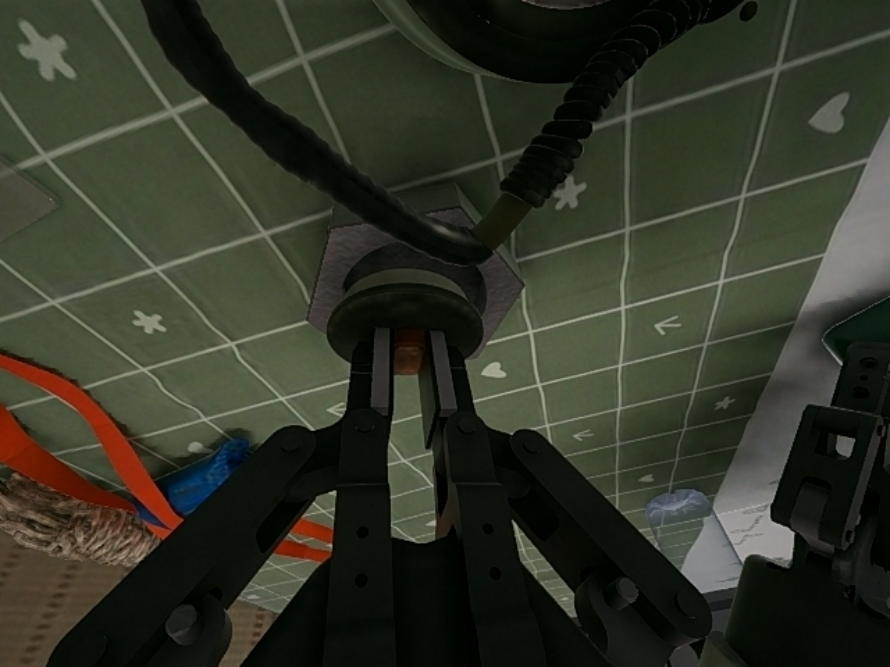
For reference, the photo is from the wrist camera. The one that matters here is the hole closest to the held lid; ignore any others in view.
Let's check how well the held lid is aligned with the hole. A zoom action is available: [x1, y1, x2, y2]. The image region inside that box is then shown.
[210, 120, 500, 410]
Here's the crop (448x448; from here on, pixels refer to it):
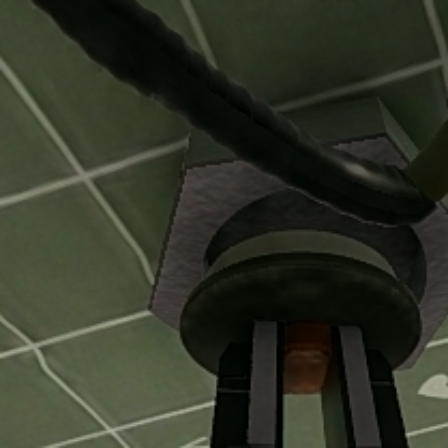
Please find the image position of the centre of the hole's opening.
[316, 284]
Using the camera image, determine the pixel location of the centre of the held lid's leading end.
[302, 293]
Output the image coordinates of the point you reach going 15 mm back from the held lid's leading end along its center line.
[302, 343]
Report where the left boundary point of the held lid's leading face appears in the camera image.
[206, 295]
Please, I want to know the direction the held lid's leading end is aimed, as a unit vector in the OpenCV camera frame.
[-0.06, -0.84, 0.55]
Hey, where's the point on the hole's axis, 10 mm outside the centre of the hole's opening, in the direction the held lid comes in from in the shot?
[317, 309]
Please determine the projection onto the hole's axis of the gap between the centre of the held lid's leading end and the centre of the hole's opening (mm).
6.8
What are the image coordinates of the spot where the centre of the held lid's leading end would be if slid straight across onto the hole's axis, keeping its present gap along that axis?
[317, 301]
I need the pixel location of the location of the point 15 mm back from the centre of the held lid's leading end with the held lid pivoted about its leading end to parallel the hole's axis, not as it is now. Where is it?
[304, 334]
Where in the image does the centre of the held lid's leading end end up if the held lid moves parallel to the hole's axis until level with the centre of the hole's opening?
[301, 277]
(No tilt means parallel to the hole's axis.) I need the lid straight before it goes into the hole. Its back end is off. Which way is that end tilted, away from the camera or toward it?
Away from the camera.
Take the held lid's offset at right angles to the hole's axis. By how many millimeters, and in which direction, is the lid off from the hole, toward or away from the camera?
3.0 mm toward the camera
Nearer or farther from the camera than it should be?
nearer
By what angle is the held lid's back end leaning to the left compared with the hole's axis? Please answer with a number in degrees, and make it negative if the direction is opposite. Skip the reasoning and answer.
2
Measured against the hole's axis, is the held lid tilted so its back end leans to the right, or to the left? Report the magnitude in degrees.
2° left
